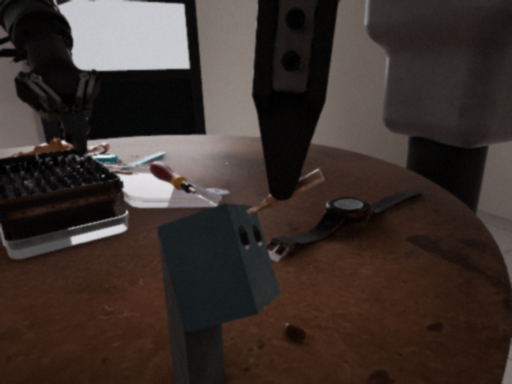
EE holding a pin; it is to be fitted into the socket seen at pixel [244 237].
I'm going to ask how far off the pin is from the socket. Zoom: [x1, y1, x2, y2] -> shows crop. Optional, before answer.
[190, 140, 330, 280]
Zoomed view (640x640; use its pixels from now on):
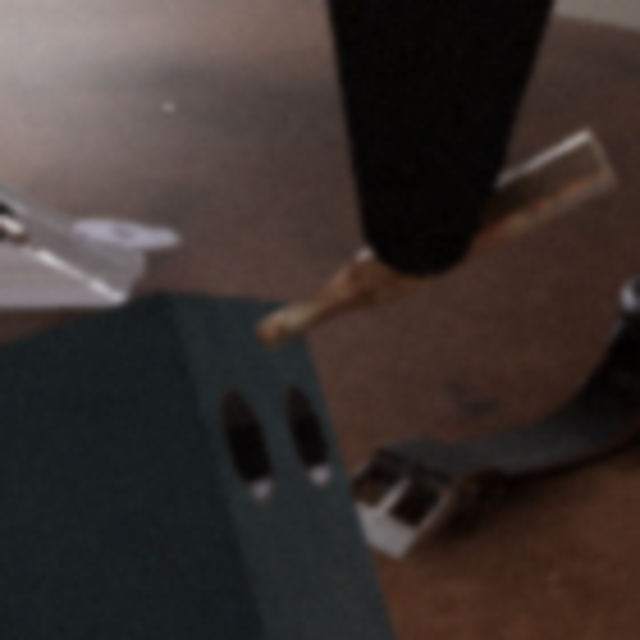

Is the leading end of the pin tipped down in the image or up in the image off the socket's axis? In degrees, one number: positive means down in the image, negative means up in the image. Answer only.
9

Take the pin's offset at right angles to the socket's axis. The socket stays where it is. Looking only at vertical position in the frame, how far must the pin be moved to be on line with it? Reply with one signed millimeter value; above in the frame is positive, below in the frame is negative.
-7 mm

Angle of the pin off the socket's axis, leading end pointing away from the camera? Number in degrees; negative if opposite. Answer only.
3
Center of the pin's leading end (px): (264, 337)
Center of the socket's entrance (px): (247, 444)
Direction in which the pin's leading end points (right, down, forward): [-0.84, 0.46, 0.29]
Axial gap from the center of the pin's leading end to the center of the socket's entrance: 5 mm
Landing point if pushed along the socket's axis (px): (209, 355)
